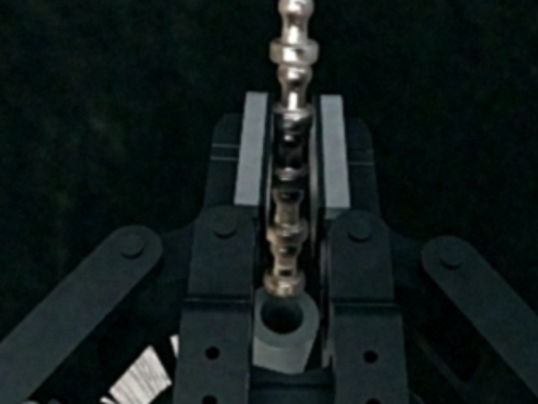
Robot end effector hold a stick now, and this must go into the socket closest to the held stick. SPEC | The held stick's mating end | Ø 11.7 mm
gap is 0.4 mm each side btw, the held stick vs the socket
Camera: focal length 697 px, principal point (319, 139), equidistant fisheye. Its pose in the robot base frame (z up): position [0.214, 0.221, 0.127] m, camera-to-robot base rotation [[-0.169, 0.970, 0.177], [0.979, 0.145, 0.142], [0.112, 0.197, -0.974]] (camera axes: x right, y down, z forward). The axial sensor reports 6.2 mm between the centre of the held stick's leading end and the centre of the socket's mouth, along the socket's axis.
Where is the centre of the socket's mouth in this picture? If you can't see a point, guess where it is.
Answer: (281, 315)
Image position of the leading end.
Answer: (284, 287)
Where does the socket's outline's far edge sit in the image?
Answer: (286, 297)
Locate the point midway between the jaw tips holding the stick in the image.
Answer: (292, 140)
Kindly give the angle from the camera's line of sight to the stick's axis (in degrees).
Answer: 56°
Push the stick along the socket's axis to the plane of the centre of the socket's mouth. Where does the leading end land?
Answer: (281, 298)
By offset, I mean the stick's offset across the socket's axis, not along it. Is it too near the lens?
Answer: No
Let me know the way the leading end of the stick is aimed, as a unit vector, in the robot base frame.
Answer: [0.97, 0.13, -0.19]
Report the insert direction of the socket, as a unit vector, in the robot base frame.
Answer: [0.83, 0.03, -0.56]
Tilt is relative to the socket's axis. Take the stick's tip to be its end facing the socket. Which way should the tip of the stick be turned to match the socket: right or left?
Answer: Left
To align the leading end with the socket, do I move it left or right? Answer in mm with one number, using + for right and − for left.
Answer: 1.2
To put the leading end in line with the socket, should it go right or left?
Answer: right
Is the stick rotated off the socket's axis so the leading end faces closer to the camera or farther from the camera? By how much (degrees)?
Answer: closer, 22°
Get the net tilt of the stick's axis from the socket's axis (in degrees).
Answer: 24°
